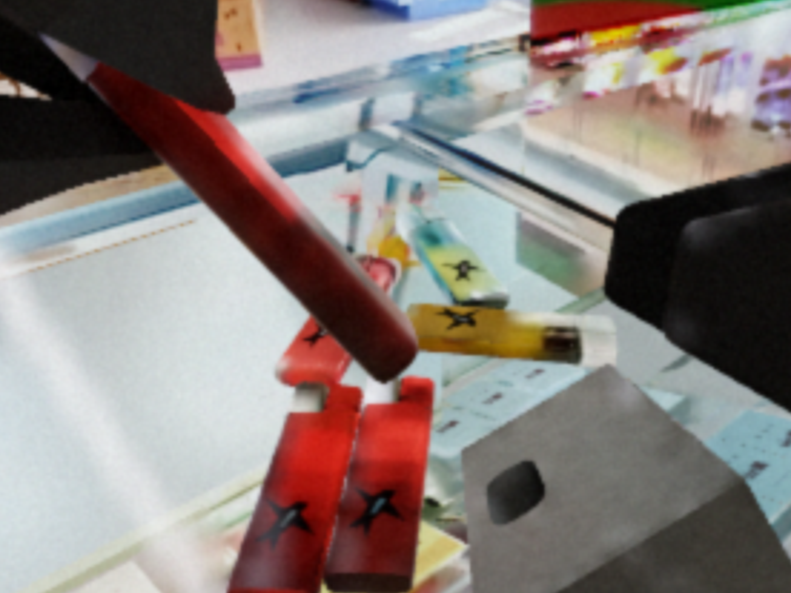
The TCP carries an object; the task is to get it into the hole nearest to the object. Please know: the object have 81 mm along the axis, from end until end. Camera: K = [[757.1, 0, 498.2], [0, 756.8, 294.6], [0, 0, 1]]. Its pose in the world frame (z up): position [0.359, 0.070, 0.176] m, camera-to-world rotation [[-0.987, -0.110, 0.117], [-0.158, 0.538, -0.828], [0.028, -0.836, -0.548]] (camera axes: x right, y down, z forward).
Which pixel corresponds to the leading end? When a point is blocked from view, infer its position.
[399, 355]
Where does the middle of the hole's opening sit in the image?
[514, 490]
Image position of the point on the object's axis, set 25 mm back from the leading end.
[303, 252]
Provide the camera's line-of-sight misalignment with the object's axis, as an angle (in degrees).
75
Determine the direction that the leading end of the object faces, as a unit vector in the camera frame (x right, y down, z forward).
[0.62, 0.73, 0.29]
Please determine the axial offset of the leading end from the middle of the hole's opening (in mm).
31
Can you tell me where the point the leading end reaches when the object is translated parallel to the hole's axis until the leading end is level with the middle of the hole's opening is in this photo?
[486, 496]
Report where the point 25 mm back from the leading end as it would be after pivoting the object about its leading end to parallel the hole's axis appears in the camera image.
[325, 236]
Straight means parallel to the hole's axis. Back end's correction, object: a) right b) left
a
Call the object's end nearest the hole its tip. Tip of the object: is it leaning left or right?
Right.
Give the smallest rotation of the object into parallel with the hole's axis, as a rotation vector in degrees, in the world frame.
[10, -4, -9]
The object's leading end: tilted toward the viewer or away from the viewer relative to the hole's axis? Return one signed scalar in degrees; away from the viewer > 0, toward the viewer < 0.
9
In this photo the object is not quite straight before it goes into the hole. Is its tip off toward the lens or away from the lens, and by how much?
Away from the lens, 9°
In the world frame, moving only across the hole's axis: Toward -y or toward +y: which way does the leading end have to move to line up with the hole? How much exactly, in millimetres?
2 mm +y
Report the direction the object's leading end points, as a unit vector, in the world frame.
[-0.66, 0.05, -0.75]
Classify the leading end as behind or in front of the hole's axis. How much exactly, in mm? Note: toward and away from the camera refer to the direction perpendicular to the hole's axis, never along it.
5 mm behind
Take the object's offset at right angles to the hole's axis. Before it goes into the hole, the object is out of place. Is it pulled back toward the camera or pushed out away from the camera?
Pushed out
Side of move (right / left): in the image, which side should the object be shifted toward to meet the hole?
Right
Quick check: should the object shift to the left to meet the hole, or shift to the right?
It should shift to the right.
